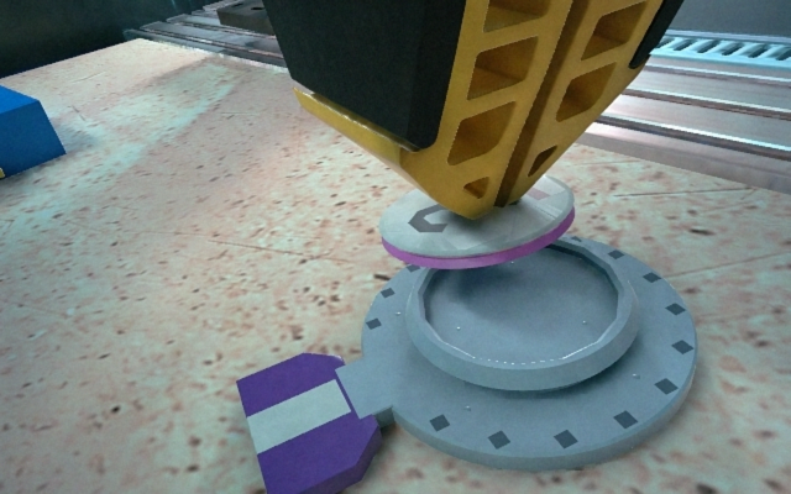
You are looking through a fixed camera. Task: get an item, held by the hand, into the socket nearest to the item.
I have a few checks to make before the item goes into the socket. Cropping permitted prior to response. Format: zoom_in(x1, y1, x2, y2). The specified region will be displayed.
zoom_in(220, 4, 710, 494)
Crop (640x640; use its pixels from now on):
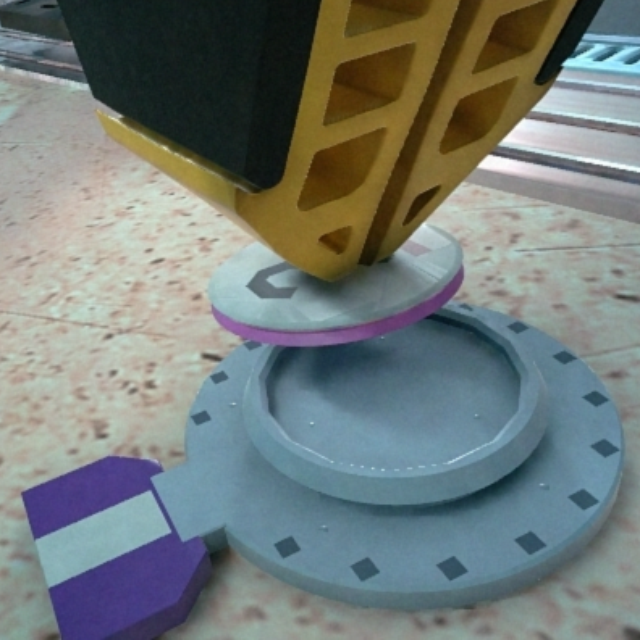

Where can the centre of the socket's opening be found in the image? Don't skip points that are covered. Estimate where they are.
[388, 374]

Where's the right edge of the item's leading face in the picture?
[463, 266]

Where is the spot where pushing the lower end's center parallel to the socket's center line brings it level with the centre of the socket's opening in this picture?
[341, 363]

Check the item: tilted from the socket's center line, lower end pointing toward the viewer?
yes

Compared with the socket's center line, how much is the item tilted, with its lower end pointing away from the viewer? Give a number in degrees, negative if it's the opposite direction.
-6

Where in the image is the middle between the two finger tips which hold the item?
[332, 258]

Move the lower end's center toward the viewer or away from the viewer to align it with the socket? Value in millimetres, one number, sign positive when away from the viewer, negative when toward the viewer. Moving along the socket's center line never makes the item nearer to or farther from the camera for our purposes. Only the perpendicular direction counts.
-4

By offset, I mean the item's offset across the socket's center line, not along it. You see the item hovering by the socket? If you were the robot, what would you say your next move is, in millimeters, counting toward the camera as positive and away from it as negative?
+4 mm

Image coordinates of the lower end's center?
[333, 283]

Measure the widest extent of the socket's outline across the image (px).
262 px

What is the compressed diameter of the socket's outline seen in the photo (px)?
162 px

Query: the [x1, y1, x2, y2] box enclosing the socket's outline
[262, 304, 523, 466]

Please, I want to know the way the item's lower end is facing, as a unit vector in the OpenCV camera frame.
[0.20, 0.87, 0.45]

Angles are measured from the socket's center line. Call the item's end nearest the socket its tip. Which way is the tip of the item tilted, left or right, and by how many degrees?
Right, 4 degrees

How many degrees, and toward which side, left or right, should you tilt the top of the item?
4 degrees, right

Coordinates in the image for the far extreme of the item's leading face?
[334, 236]

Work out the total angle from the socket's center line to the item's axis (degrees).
7°
